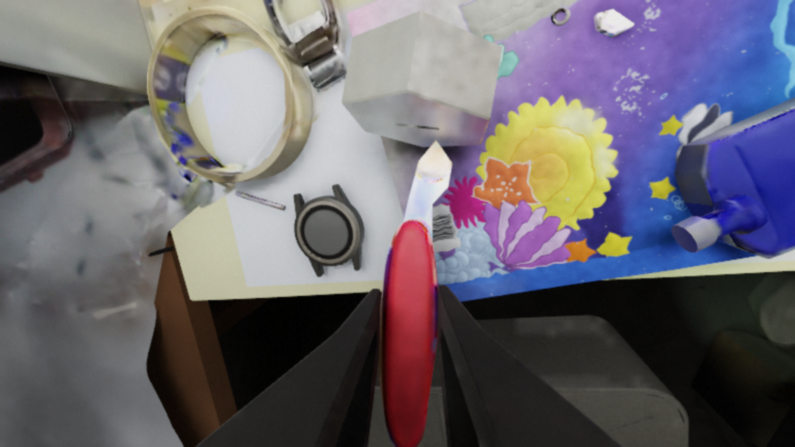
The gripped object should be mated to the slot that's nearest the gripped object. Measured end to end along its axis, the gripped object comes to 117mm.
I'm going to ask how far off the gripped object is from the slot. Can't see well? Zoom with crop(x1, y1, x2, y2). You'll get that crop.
crop(350, 80, 530, 260)
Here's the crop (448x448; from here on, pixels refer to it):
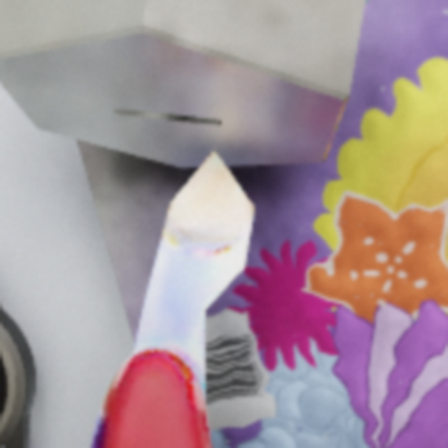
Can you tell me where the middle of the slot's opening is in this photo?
[166, 116]
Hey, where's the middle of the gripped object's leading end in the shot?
[215, 151]
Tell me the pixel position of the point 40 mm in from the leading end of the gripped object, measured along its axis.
[191, 409]
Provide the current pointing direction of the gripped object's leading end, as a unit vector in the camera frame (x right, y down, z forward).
[0.09, -1.00, -0.01]
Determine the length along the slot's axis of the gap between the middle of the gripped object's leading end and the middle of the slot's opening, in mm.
1 mm
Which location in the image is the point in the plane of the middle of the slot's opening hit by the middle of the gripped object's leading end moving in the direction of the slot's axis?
[216, 143]
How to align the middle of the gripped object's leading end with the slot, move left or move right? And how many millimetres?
Left, 8 mm
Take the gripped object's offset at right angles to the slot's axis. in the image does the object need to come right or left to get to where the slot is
left
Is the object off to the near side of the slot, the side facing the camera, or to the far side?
far
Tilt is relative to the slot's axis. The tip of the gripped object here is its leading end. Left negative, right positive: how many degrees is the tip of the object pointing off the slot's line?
-4°
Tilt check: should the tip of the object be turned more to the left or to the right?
right
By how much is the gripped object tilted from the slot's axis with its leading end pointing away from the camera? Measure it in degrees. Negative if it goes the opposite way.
-1
